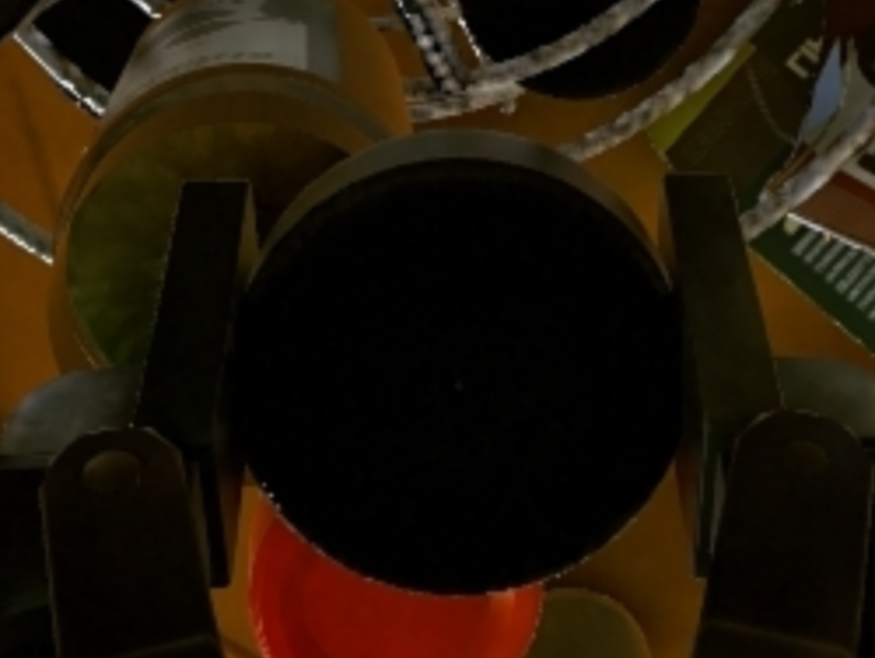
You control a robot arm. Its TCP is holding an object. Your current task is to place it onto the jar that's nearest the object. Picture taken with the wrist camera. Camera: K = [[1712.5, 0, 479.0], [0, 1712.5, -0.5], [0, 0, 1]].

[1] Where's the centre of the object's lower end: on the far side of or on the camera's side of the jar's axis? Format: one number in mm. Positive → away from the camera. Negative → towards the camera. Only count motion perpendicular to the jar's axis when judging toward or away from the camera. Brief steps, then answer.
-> Leading end at (459, 338), jar at (246, 267)
Gap along the axis ≈ 17.1 mm
Pushed straight on, it lands at (446, 282)
Its miss has a component of 27.1 px away from the camera
Scale that way ≈ 8.47 px/mm
Offset = 27.1 / 8.47 = 3.2 mm
Answer: 3.2
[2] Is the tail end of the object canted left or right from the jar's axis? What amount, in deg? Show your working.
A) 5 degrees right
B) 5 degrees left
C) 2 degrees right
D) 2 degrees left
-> Leading end at (459, 338)
10 mm back along its center line: (459, 375)
If it were straight, that would be at (467, 376)
The difference has a component of 8.0 px left
At about 10.21 px/mm, that's 8.0 / 10.21 = 0.8 mm
Its tail end leans asin(0.8 / 10) = 5° that way, so its leading end points right
Answer: B
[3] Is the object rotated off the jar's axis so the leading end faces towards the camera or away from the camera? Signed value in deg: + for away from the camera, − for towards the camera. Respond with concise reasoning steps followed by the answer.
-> If it were straight, the object would be seen about 22° from end-on
It's seen about 21° from end-on
Its tail end leans 22 - 21 = 1° towards the camera, so its leading end points away from the camera
Answer: 1
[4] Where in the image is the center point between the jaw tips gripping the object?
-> (456, 235)
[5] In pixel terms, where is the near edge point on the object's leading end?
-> (451, 127)
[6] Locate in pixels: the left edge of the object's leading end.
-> (241, 347)
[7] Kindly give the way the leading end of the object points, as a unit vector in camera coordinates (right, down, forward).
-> [-0.01, -0.17, 0.99]
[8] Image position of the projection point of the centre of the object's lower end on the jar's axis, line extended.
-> (239, 323)
